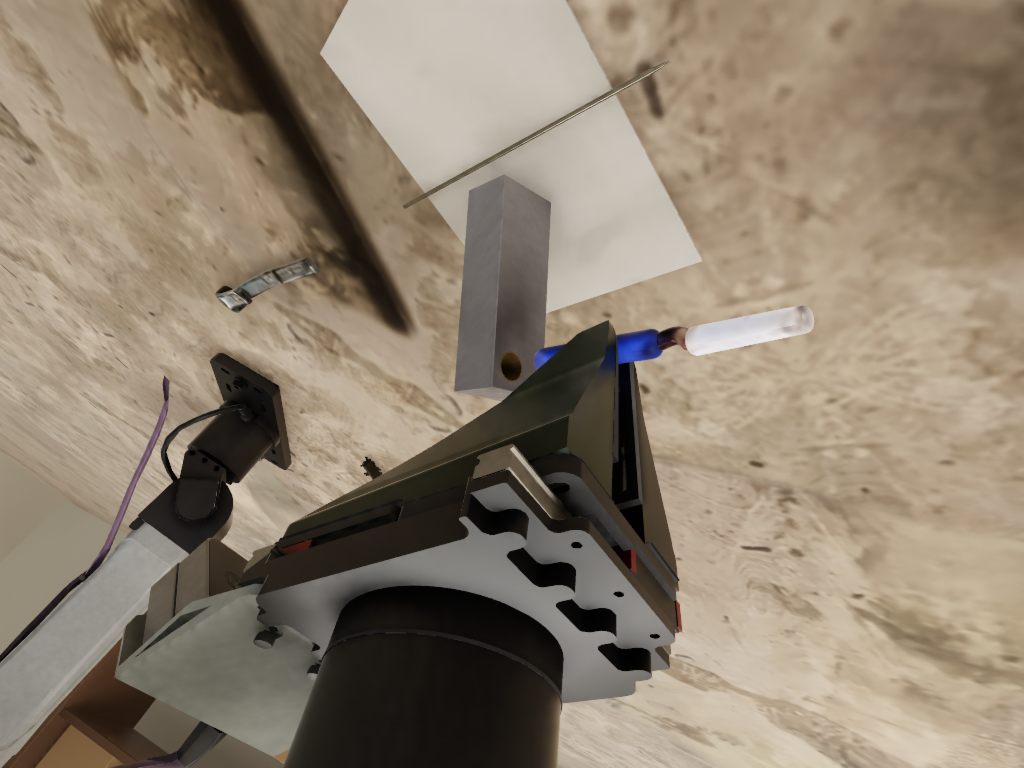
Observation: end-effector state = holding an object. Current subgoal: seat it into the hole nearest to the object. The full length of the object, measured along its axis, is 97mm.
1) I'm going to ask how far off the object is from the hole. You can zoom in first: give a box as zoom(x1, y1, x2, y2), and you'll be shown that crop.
zoom(480, 320, 580, 420)
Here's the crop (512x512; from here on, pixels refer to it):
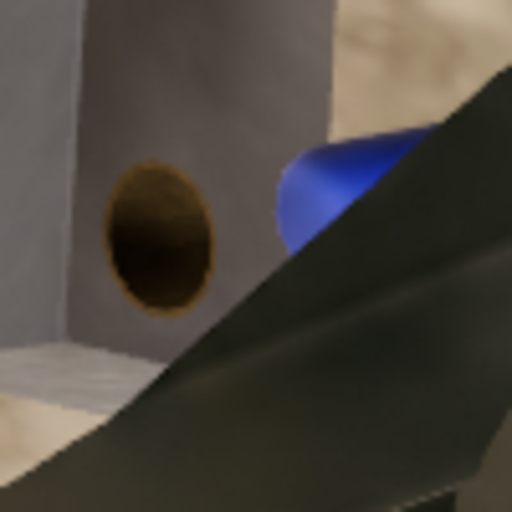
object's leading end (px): [301, 216]
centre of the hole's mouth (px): [160, 239]
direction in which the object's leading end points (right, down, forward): [-0.72, 0.11, 0.69]
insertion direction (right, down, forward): [-0.72, 0.09, 0.69]
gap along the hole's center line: 12 mm
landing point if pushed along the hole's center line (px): [184, 233]
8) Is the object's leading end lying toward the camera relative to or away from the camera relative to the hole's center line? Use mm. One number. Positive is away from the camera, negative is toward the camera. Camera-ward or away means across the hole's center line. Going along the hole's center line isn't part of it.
3
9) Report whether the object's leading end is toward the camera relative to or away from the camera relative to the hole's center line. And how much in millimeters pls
3 mm away
